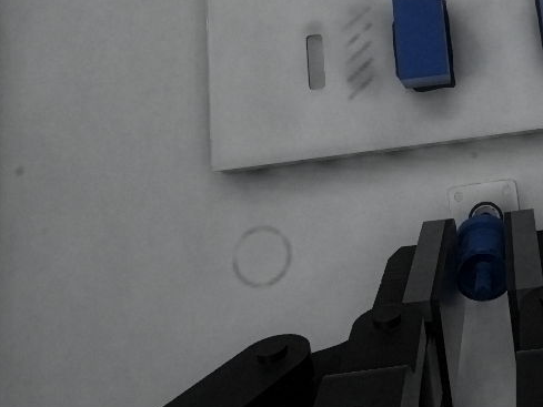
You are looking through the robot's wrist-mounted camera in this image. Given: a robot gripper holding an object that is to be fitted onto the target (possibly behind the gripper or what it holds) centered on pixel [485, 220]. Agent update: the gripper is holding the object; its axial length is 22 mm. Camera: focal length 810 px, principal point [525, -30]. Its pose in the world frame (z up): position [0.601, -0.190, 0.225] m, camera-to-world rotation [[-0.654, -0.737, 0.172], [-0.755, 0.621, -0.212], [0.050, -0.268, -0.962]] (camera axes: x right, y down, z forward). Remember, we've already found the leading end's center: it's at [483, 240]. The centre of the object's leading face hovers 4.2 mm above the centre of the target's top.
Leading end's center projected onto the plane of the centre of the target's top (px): [483, 239]

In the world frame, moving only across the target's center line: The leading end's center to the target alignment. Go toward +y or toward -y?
-y
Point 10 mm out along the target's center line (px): [486, 221]

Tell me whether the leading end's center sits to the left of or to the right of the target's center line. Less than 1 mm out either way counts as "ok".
ok

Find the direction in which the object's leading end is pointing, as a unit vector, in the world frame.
[0.33, -0.29, -0.90]
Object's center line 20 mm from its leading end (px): [483, 290]

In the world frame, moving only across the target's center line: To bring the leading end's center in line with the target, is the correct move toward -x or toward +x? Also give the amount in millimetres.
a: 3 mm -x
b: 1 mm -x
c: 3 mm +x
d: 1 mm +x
c

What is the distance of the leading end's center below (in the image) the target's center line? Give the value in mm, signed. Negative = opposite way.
4
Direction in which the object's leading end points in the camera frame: [-0.04, -0.18, 0.98]
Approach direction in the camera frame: [-0.05, 0.27, 0.96]

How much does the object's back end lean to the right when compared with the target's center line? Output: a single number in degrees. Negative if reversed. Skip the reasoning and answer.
-0.2

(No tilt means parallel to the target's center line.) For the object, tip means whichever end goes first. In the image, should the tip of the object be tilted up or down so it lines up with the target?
down

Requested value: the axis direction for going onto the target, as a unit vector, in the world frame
[0.00, 0.00, -1.00]
